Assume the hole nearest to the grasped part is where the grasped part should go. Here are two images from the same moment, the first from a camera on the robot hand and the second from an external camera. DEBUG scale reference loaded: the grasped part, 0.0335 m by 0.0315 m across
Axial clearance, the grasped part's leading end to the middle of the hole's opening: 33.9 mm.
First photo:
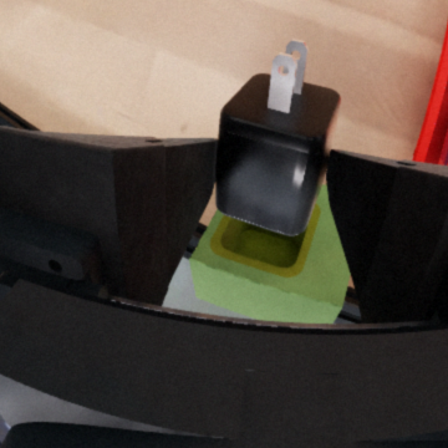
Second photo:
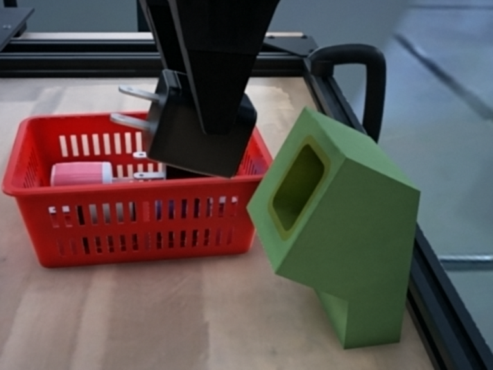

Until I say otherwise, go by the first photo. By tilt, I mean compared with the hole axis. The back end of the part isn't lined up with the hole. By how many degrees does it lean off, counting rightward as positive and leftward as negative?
+1.6°
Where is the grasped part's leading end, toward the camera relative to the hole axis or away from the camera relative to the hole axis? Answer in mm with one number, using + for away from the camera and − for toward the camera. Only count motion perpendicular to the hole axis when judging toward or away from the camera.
-10.7
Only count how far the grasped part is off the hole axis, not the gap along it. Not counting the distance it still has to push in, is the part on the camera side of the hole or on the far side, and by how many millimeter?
On the camera side, 10.7 mm.
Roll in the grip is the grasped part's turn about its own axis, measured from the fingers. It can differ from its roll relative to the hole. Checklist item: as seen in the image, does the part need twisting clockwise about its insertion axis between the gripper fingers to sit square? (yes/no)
No
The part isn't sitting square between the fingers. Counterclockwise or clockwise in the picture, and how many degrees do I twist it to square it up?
Counterclockwise, 16.4°
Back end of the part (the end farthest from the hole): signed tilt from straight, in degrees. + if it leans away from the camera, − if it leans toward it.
9.0°
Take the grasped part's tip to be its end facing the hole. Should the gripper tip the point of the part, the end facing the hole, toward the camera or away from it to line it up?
Away from it
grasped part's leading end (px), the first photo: [271, 198]
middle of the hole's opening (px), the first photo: [267, 227]
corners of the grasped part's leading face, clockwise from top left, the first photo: [248, 162], [321, 183], [299, 241], [213, 213]
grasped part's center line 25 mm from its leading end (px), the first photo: [279, 139]
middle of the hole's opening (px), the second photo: [297, 186]
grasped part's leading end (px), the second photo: [241, 135]
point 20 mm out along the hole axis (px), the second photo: [259, 170]
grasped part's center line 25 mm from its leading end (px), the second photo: [186, 121]
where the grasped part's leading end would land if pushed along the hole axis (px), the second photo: [307, 165]
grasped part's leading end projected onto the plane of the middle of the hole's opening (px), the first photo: [265, 247]
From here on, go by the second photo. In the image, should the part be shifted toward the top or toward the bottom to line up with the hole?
Toward the bottom
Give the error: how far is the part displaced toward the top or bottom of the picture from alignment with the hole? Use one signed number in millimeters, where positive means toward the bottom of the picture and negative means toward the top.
-10.6 mm
